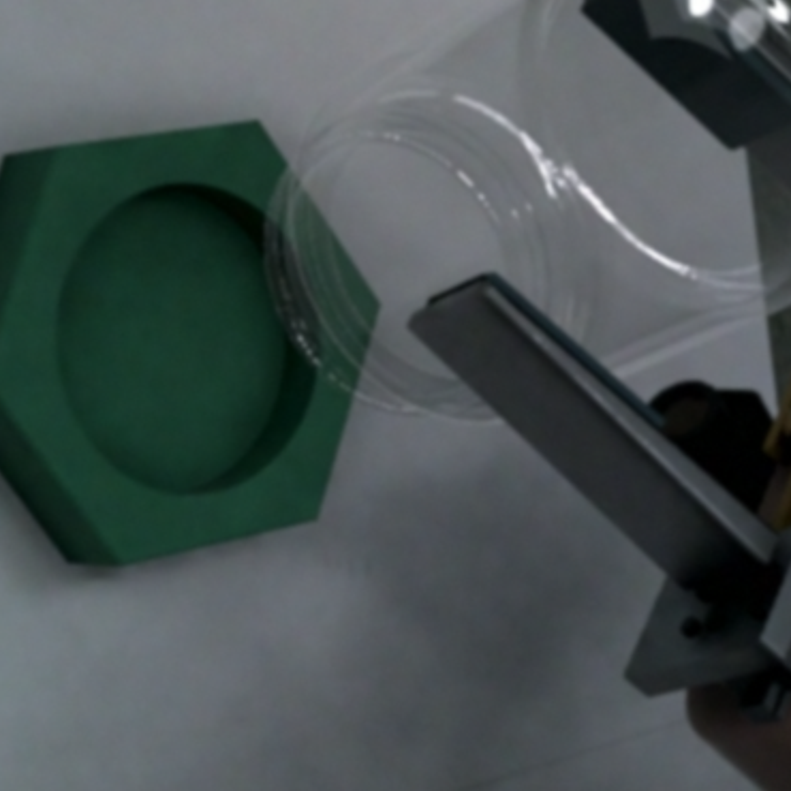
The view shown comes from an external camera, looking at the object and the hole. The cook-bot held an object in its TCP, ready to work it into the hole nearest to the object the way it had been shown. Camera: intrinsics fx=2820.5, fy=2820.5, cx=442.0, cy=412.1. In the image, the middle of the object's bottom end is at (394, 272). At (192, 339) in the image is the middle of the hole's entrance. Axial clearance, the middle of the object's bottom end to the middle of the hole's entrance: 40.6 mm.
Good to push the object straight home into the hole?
Not yet. Swing the object's back end 14° down in the image and 2° away from the camera, pivoting on its leading end. Shift the object 10.9 mm down in the image and 22.9 mm towards the camera. Then push it straight in.
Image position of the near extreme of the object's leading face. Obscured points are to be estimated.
(265, 281)
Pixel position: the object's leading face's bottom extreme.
(425, 418)
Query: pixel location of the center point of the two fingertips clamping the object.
(538, 130)
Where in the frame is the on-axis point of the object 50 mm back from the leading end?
(536, 193)
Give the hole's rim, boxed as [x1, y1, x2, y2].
[55, 183, 320, 495]
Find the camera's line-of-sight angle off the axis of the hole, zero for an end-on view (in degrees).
33°
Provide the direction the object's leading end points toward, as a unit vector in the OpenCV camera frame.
[-0.54, 0.25, 0.80]
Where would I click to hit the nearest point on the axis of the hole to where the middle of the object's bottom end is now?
(304, 333)
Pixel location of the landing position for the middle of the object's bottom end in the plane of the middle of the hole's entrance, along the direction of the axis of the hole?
(279, 281)
